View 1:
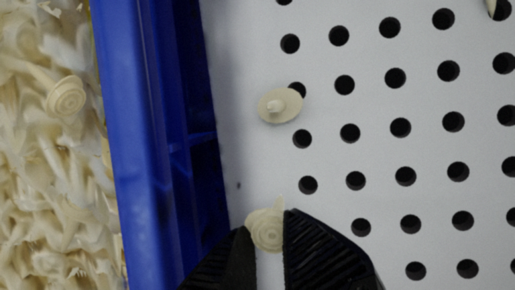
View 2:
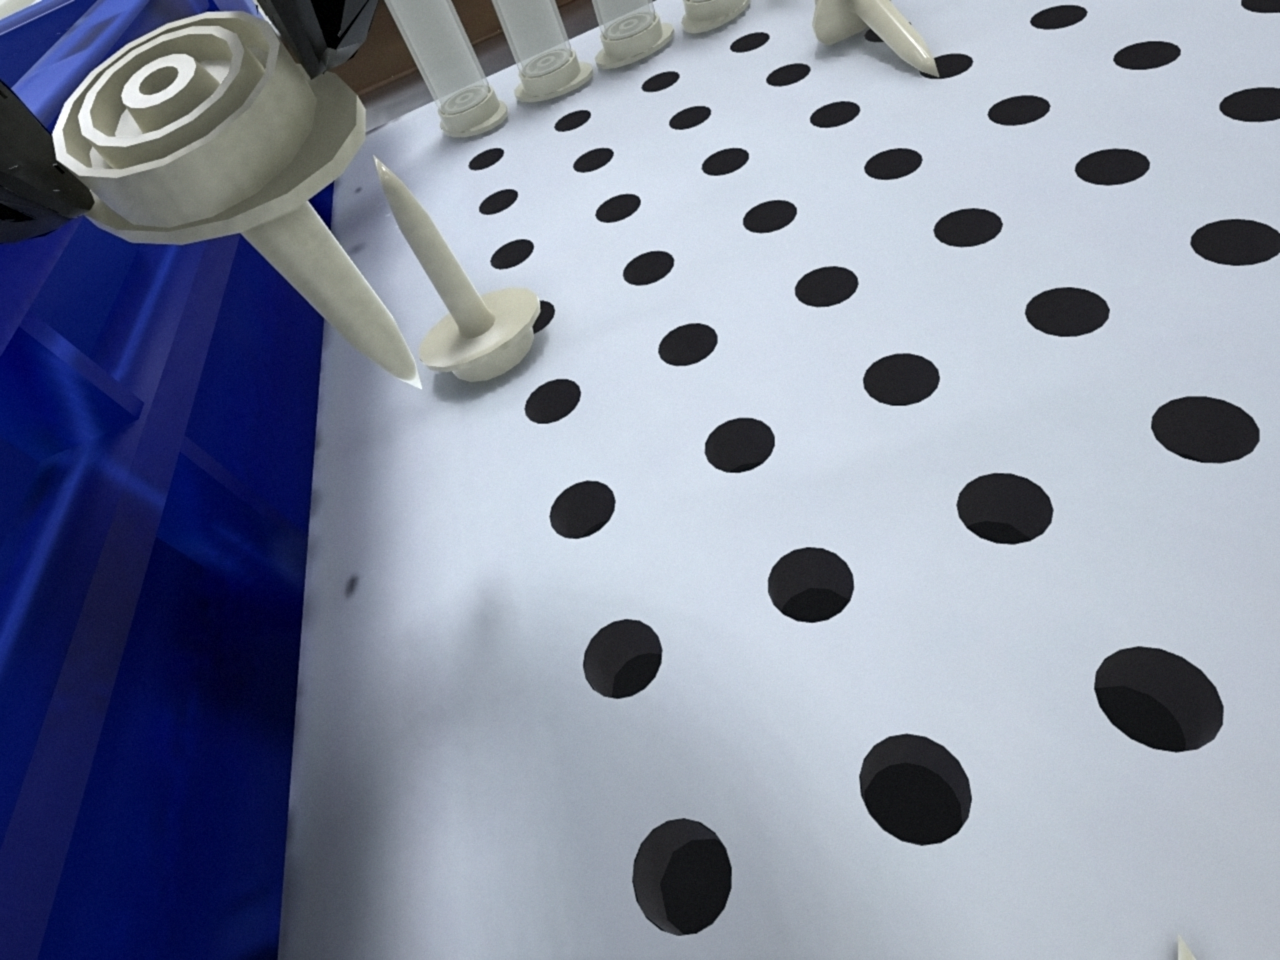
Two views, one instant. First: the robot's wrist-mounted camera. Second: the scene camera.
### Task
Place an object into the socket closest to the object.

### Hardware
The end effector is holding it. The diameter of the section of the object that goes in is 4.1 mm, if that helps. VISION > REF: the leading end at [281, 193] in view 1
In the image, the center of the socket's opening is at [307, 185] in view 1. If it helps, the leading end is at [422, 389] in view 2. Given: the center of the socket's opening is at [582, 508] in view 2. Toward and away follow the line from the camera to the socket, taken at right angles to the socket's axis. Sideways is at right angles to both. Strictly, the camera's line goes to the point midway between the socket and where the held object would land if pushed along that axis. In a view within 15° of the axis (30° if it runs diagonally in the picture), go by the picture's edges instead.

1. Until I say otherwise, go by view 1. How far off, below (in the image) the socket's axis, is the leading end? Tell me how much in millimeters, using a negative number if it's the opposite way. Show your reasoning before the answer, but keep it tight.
Leading end at [281, 193], socket at [307, 185]
Gap along the axis ≈ 28.2 mm
Pushed straight in, it lands at [290, 182]
Its miss has a component of 2.4 px toward the top of the picture
Scale that way ≈ 1.88 px/mm
Offset = 2.4 / 1.88 = 1.3 mm
Answer: -1.3
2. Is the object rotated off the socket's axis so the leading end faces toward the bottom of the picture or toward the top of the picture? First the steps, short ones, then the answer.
Leading end at [281, 193]
30 mm back along its center line: [274, 225]
If it were straight, that would be at [269, 209]
The difference has a component of 15.3 px toward the bottom of the picture
At about 2.42 px/mm, that's 15.3 / 2.42 = 6.3 mm
Its rear end leans asin(6.3 / 30) = 12° that way, so its leading end points toward the top of the picture
Answer: Up
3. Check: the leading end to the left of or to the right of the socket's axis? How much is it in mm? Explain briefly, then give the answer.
Leading end at [281, 193], socket at [307, 185]
Gap along the axis ≈ 28.2 mm
Pushed straight in, it lands at [290, 182]
Its miss has a component of 18.0 px left
Scale that way ≈ 1.9 px/mm
Offset = 18.0 / 1.9 = 9.5 mm
Answer: Left, 9.5 mm
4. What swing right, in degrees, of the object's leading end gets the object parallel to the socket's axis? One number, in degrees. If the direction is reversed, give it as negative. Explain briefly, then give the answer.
Leading end at [281, 193]
30 mm back along its center line: [274, 225]
If it were straight, that would be at [269, 209]
The difference has a component of 5.0 px right
At about 2.44 px/mm, that's 5.0 / 2.44 = 2.0 mm
Its rear end leans asin(2.0 / 30) = 4° that way, so its leading end points left
Answer: 4
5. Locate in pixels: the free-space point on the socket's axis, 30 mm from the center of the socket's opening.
[301, 198]
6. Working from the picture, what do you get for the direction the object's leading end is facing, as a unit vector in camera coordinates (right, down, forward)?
[0.14, -0.32, 0.94]
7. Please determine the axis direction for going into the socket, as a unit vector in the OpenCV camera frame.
[0.21, -0.11, 0.97]
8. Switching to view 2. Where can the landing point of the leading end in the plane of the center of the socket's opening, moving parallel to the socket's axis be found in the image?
[521, 519]
